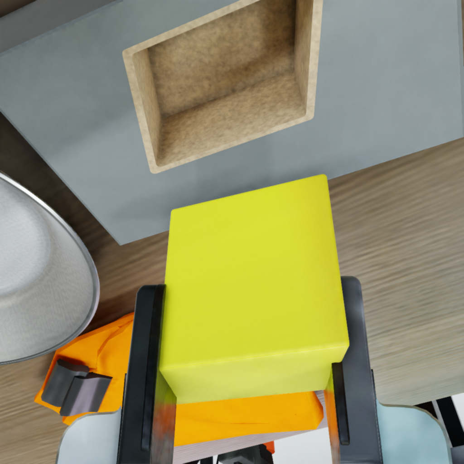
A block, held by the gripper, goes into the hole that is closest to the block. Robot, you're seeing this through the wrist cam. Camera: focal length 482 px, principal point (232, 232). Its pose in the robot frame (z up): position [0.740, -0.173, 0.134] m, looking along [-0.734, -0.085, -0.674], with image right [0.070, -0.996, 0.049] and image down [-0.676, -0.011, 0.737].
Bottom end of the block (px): (245, 224)
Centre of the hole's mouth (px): (224, 87)
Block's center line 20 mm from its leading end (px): (246, 294)
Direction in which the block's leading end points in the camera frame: [0.00, -0.83, 0.55]
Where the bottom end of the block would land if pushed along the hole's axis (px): (240, 172)

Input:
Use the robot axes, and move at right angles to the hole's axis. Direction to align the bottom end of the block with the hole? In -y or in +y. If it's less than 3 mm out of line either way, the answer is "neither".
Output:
+y

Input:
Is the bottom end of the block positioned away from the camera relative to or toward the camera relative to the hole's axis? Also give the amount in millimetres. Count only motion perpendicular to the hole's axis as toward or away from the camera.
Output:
Away, 28 mm

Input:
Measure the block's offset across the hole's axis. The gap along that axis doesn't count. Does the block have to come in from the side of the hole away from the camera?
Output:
Yes

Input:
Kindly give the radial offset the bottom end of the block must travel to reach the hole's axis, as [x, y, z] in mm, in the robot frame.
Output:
[27.1, 6.3, 0.0]

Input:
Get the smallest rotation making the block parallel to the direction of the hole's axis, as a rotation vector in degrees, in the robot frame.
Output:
[2, 9, 0]

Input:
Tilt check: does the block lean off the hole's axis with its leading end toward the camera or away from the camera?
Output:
Toward

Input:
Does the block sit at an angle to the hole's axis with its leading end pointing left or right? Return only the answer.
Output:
Right

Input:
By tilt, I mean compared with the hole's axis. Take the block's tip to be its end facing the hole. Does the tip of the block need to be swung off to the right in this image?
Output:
No.

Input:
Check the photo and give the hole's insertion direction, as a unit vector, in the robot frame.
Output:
[0.00, 0.00, -1.00]

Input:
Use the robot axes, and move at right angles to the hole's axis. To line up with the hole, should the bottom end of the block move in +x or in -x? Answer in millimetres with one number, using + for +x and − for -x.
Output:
27
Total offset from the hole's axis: 28 mm
